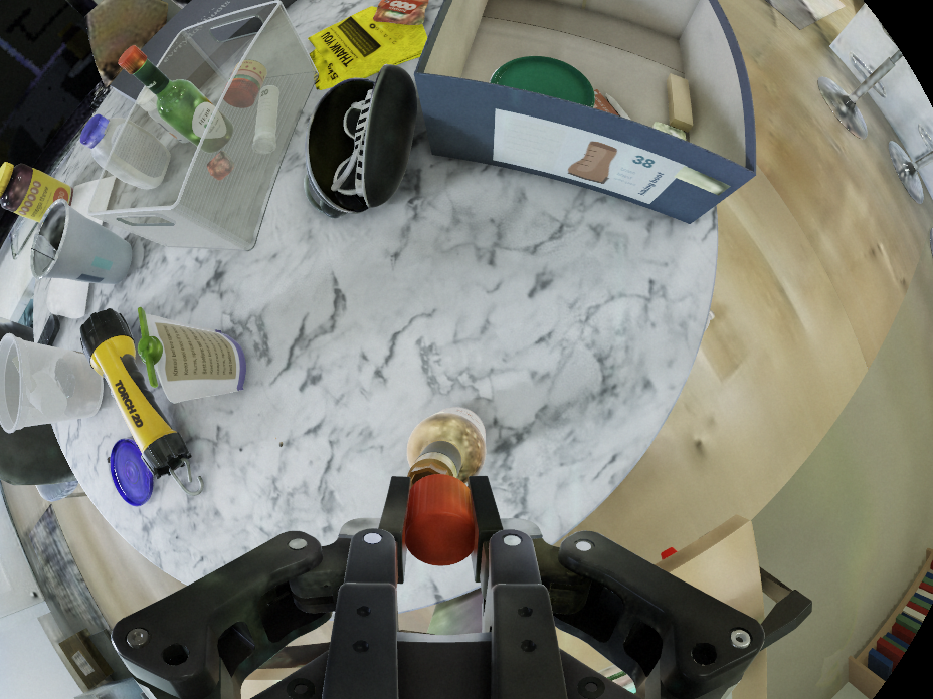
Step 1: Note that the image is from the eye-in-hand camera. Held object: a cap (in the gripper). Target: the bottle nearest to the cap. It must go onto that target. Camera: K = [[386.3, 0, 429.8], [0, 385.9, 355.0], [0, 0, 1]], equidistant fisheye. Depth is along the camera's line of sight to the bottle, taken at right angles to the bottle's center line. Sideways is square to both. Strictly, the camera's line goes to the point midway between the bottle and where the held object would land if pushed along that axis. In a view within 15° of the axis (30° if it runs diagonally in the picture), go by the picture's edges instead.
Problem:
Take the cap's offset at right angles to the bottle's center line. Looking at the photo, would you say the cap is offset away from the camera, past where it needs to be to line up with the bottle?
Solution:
No

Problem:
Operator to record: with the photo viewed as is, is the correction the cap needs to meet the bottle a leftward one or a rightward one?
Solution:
Leftward

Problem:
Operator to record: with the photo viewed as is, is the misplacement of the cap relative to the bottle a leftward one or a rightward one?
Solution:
Rightward

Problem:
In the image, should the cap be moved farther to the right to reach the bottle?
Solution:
No

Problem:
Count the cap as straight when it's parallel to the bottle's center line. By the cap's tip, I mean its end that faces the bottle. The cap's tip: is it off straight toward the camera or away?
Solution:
Toward, by 11°.

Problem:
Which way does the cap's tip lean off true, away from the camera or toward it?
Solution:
Toward

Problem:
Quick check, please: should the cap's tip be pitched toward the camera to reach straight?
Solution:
No

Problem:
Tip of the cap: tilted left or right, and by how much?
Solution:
Left by 10°

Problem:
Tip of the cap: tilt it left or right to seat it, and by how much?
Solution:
Right by 10°
